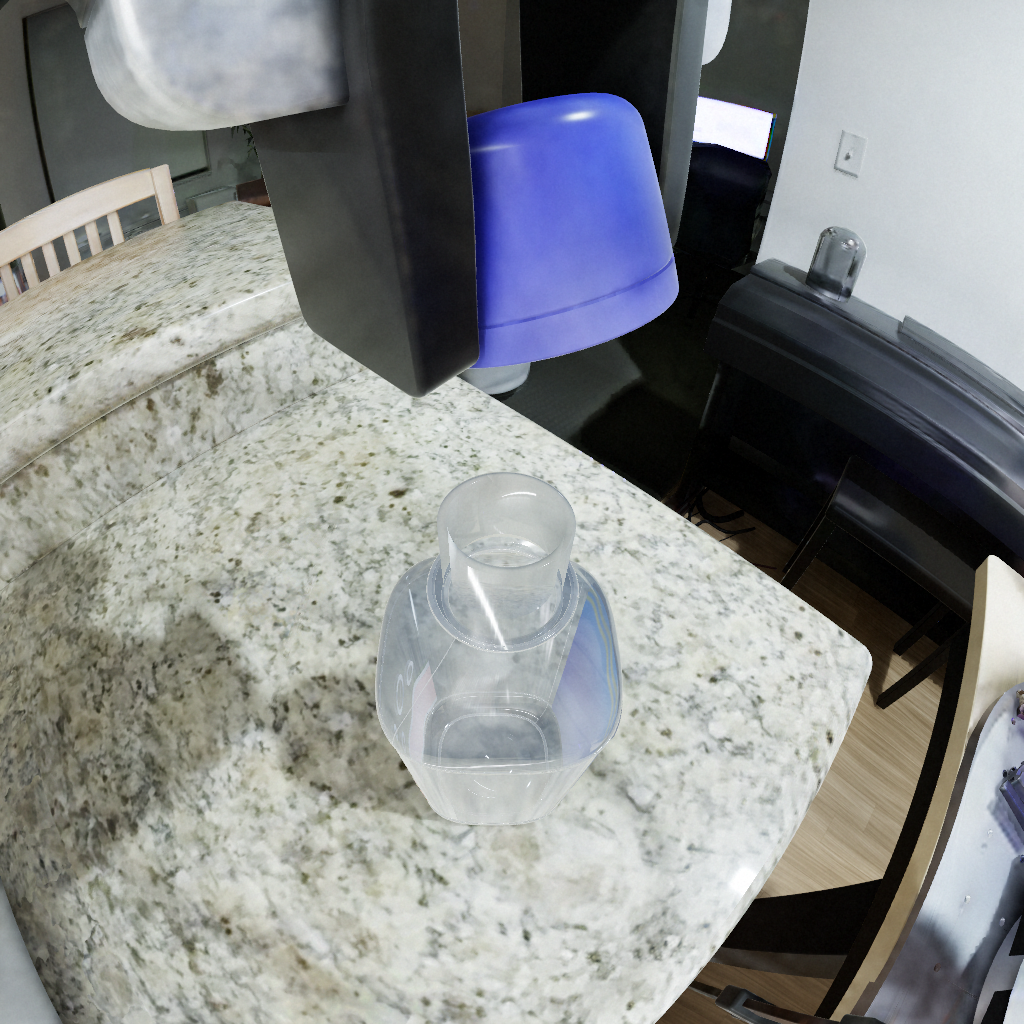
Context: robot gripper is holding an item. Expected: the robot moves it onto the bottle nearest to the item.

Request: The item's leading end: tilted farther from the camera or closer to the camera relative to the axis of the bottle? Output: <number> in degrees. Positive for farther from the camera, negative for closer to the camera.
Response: -5.4

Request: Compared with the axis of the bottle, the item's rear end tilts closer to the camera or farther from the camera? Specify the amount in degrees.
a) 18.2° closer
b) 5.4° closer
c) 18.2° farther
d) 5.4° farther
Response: d

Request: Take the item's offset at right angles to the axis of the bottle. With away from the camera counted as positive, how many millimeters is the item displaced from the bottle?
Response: -6.3 mm

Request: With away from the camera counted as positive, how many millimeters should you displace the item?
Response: 6.3 mm

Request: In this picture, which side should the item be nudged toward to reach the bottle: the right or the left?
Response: It should be nudged toward the left.

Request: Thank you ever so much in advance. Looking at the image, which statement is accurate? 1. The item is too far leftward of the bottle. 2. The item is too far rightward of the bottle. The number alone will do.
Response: 2

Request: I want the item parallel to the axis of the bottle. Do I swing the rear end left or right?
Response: right

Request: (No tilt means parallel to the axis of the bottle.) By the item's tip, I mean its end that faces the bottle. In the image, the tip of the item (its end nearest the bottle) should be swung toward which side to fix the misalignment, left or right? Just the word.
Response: left
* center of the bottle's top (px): [506, 518]
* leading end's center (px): [546, 307]
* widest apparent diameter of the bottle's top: 139 px
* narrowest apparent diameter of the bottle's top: 104 px
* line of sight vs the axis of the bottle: 42.0°
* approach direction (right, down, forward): [-0.05, 0.68, 0.73]
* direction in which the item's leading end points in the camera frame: [0.28, 0.73, 0.63]

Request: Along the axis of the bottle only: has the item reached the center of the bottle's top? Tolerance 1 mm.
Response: no
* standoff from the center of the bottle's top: 43.6 mm
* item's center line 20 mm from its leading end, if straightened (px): [561, 135]
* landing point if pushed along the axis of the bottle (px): [523, 547]
